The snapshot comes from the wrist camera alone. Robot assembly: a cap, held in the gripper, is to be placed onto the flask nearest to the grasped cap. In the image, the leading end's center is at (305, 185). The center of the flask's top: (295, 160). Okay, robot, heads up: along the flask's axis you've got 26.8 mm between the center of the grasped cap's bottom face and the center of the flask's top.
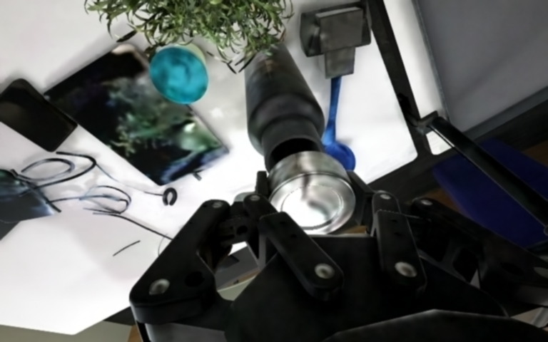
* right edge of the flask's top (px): (326, 151)
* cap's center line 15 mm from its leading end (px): (309, 200)
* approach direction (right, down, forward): [-0.12, -0.66, 0.74]
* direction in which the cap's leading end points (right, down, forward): [-0.05, -0.58, 0.81]
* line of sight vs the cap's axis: 40°
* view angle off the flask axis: 41°
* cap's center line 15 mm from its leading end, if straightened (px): (310, 201)
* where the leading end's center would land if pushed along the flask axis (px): (298, 161)

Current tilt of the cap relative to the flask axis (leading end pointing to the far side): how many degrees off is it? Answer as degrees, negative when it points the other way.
7

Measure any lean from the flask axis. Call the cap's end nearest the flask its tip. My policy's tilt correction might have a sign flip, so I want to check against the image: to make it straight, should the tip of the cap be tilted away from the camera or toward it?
The tip should be tilted toward the camera.

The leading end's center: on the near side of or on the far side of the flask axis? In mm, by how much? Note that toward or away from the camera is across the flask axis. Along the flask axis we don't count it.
1.2 mm to the far side

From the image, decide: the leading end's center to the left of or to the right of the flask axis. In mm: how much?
2.1 mm right
